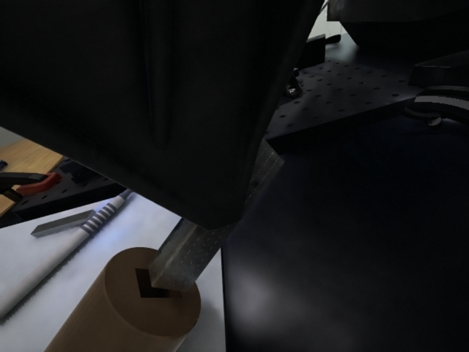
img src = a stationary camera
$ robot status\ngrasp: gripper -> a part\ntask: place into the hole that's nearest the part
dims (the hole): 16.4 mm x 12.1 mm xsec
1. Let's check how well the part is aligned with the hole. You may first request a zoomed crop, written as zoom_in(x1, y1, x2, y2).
zoom_in(130, 212, 270, 352)
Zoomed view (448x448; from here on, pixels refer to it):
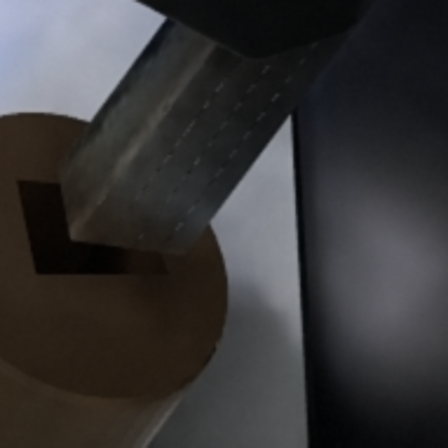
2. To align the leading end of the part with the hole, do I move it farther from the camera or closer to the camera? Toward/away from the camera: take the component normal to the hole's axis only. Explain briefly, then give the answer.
Leading end at (119, 213), hole at (93, 227)
Gap along the axis ≈ 4.3 mm
Pushed straight in, it lands at (97, 244)
Its miss has a component of 11.2 px closer to the camera
Scale that way ≈ 6.57 px/mm
Offset = 11.2 / 6.57 = 1.7 mm
Answer: Farther
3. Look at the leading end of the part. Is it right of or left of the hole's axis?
Right
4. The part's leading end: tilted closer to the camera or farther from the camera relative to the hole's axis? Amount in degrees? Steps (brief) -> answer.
Leading end at (119, 213)
20 mm back along its center line: (227, 68)
If it were straight, that would be at (226, 67)
The difference has a component of 0.7 px farther from the camera
At about 3.47 px/mm, that's 0.7 / 3.47 = 0.2 mm
Its tail end leans asin(0.2 / 20) = 1° that way, so its leading end points closer to the camera
Answer: Closer, 1°
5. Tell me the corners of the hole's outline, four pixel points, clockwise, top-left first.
(16, 179), (138, 191), (168, 274), (33, 276)
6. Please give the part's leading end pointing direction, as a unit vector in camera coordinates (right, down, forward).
[-0.60, 0.80, 0.02]
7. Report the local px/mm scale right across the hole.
8.8
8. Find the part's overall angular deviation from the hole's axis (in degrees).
1°
